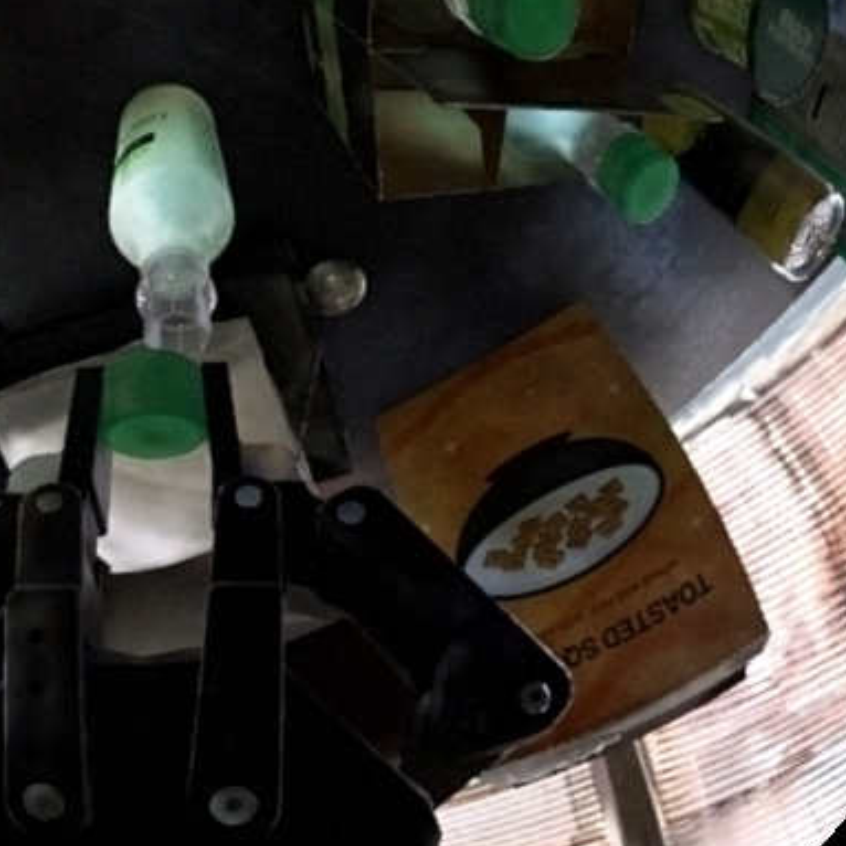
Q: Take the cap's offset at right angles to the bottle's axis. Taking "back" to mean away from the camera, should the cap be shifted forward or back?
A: back
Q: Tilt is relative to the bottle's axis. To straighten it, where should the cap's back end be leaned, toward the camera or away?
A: It should be leaned toward the camera.
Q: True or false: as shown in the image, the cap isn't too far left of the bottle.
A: False
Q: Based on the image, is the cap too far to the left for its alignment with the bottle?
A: Yes
